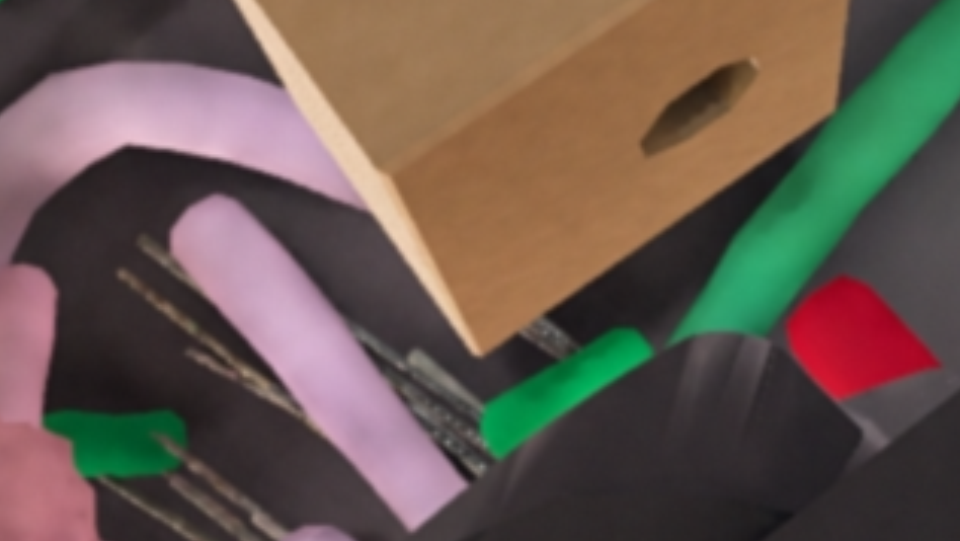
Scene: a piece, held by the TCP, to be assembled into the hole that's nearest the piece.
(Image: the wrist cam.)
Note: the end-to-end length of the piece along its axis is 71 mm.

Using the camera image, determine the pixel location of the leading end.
(810, 294)

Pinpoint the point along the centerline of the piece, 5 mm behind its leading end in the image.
(863, 362)

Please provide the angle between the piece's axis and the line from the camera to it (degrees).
81°

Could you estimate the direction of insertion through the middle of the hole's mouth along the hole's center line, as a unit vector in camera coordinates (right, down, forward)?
[-0.59, -0.77, 0.25]

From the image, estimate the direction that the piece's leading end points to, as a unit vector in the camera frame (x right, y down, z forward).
[-0.61, -0.77, 0.21]

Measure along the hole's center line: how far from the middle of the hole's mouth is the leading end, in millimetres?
14.4 mm

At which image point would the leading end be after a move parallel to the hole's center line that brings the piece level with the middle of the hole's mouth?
(666, 106)

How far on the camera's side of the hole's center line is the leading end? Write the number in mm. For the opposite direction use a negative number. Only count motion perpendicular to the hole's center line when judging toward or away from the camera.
4.4

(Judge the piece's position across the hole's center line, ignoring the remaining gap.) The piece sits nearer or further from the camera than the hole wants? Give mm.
Nearer, 4.4 mm.

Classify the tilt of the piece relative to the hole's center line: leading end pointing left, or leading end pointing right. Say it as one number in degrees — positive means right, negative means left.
-1

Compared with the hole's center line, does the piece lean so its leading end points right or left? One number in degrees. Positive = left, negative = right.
1
